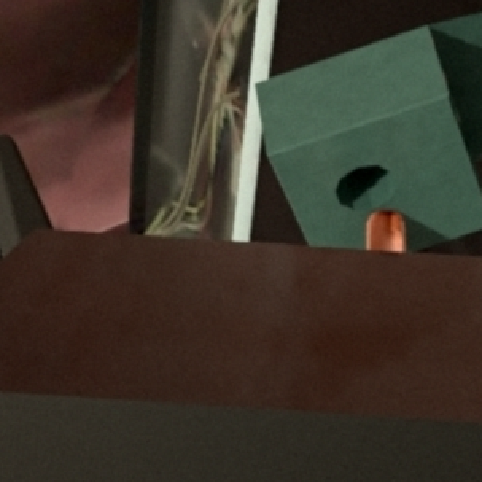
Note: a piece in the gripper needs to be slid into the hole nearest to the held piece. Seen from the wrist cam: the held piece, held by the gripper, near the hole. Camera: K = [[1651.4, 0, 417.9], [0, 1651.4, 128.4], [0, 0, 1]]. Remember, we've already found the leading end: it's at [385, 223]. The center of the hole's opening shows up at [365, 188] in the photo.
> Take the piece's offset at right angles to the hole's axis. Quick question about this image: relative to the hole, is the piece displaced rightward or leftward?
It's displaced rightward.
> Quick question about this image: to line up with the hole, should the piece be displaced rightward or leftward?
It should be displaced leftward.
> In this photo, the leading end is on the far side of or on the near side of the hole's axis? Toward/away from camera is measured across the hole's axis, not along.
Far side
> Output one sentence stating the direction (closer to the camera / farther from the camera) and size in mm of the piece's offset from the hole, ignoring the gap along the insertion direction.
The piece is 8.1 mm farther from the camera.
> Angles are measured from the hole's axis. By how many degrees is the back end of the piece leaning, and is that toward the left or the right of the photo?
10°, toward the left.
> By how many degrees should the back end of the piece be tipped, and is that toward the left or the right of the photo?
10°, toward the right.
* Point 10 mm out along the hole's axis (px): [376, 231]
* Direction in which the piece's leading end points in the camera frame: [0.00, -0.63, 0.78]
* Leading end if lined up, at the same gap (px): [366, 190]
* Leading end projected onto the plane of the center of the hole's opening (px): [385, 220]
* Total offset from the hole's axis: 8.2 mm
